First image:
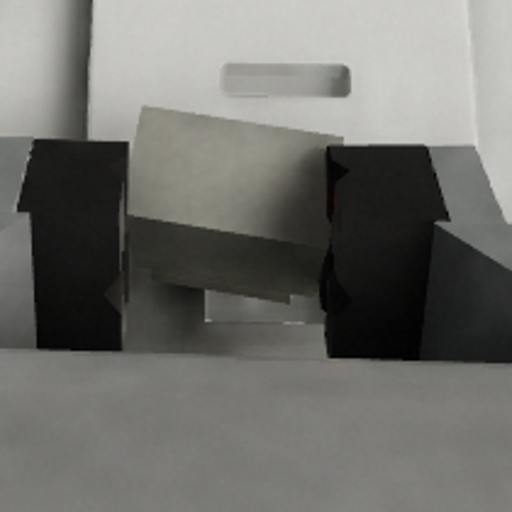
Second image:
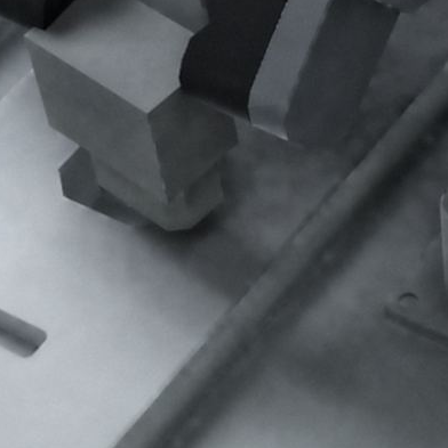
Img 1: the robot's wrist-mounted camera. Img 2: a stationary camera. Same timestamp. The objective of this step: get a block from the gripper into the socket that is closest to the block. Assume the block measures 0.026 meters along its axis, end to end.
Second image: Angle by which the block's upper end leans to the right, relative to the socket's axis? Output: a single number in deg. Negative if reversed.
-1
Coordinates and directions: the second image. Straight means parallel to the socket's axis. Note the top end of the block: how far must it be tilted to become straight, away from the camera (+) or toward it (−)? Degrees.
3°
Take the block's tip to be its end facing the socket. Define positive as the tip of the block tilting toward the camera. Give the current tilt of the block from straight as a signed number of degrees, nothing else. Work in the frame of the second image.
-3
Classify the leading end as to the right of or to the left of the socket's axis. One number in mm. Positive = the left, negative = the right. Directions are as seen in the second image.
-4
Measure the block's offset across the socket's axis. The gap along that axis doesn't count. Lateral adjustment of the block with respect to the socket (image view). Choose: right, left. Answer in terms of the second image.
Left
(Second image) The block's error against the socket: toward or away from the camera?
Toward
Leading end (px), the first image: (225, 259)
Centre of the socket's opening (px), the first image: (281, 281)
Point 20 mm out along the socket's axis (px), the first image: (298, 233)
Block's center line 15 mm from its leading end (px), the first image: (229, 214)
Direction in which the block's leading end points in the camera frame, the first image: [0.06, 0.42, 0.90]
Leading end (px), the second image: (154, 187)
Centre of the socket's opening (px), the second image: (121, 185)
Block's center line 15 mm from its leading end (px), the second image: (136, 107)
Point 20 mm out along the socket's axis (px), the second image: (97, 73)
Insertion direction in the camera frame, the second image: [0.21, 0.68, 0.70]
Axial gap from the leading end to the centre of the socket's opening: 4 mm
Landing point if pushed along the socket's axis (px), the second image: (159, 211)
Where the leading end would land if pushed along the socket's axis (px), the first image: (223, 269)
